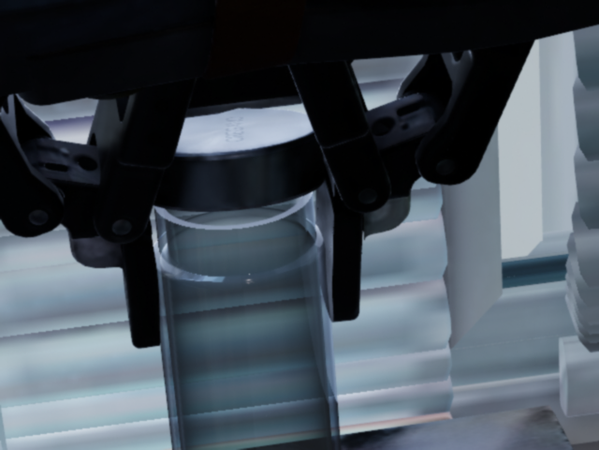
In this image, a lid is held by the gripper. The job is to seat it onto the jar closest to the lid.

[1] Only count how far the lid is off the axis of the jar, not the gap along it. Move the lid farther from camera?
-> Yes
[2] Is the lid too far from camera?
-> No
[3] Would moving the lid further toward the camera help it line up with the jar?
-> No
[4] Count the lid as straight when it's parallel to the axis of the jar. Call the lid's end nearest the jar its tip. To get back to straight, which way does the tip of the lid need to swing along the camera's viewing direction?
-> Away from the camera
